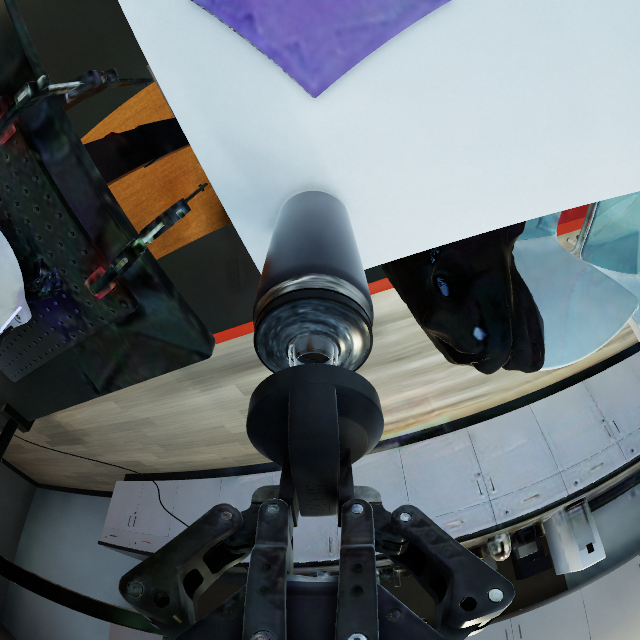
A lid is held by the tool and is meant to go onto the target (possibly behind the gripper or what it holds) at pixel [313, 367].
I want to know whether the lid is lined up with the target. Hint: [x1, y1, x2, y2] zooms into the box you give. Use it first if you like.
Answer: [190, 280, 440, 530]
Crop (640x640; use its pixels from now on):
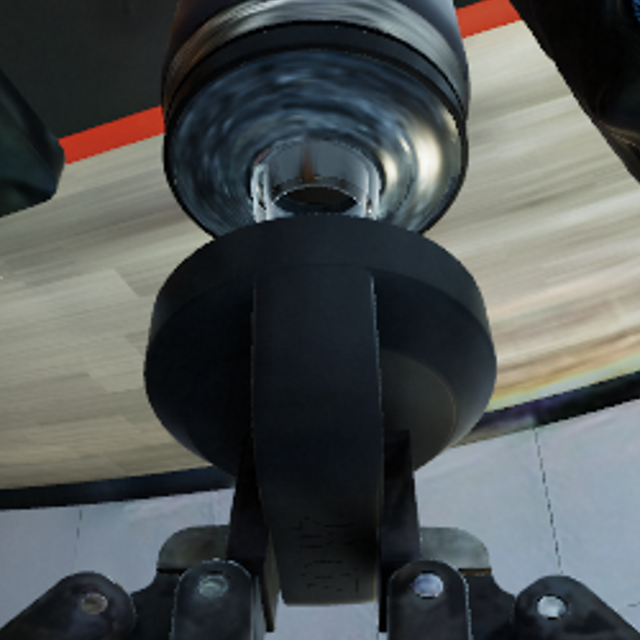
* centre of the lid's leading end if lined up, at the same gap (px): (316, 306)
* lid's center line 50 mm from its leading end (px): (325, 538)
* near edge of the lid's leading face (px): (318, 212)
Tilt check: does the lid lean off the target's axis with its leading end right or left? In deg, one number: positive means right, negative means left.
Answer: -1
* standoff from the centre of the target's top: 24.0 mm
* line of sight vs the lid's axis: 49°
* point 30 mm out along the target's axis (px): (316, 328)
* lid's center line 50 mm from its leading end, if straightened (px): (321, 550)
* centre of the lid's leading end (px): (319, 340)
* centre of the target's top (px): (315, 223)
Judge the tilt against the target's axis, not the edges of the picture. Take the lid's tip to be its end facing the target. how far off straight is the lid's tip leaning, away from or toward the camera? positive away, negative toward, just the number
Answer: +7°
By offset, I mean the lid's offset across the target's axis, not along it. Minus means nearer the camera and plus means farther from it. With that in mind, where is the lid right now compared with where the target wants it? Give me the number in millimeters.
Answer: +13.3 mm
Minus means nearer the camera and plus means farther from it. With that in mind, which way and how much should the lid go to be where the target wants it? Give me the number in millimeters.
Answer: -13.3 mm
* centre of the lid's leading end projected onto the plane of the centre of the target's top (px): (318, 259)
